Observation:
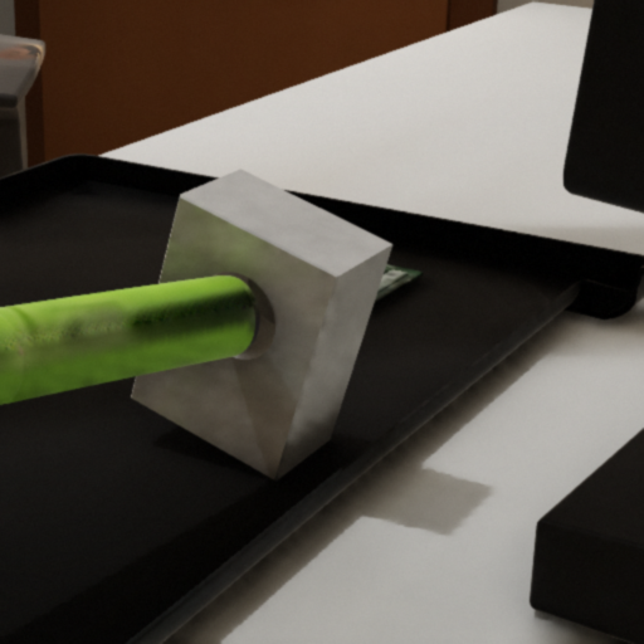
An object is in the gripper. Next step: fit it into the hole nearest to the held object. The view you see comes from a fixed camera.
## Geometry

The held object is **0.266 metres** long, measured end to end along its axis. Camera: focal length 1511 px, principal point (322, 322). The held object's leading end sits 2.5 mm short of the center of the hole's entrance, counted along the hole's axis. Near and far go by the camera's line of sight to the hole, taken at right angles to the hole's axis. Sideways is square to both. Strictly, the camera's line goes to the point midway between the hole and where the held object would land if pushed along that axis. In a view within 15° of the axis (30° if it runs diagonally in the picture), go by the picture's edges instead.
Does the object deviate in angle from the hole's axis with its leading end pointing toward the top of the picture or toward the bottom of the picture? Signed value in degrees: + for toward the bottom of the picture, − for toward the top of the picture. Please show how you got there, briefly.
Leading end at (233, 314)
50 mm back along its center line: (71, 343)
If it were straight, that would be at (104, 387)
The difference has a component of 54.7 px toward the top of the picture
At about 4.84 px/mm, that's 54.7 / 4.84 = 11.3 mm
Its tail end leans asin(11.3 / 50) = 13° that way, so its leading end points toward the bottom of the picture
Answer: 13
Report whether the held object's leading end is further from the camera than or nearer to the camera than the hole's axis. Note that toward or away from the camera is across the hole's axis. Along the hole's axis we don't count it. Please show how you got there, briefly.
Leading end at (233, 314), hole at (236, 315)
Gap along the axis ≈ 2.5 mm
Pushed straight in, it lands at (239, 311)
Its miss has a component of 4.6 px nearer to the camera
Scale that way ≈ 3.38 px/mm
Offset = 4.6 / 3.38 = 1.4 mm
Answer: nearer
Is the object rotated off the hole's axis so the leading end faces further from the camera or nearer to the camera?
nearer
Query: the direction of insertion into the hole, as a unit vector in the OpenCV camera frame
[0.48, -0.30, 0.82]
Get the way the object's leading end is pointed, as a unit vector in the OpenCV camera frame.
[0.63, -0.12, 0.77]
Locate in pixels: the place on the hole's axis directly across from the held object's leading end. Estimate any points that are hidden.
(230, 319)
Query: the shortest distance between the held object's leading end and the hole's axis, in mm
1.5
